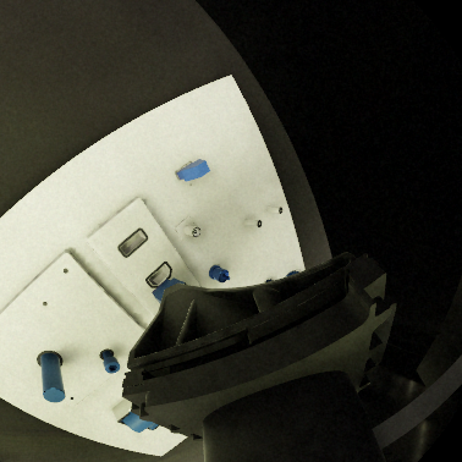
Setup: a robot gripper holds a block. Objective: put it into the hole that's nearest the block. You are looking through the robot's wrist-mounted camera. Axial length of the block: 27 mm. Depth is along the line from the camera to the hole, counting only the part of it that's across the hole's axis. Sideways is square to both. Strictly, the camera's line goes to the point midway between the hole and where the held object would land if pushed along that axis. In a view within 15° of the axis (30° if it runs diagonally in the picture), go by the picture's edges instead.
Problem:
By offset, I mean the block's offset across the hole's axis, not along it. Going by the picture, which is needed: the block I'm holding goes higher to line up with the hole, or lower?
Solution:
higher
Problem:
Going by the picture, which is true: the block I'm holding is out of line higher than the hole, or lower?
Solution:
lower
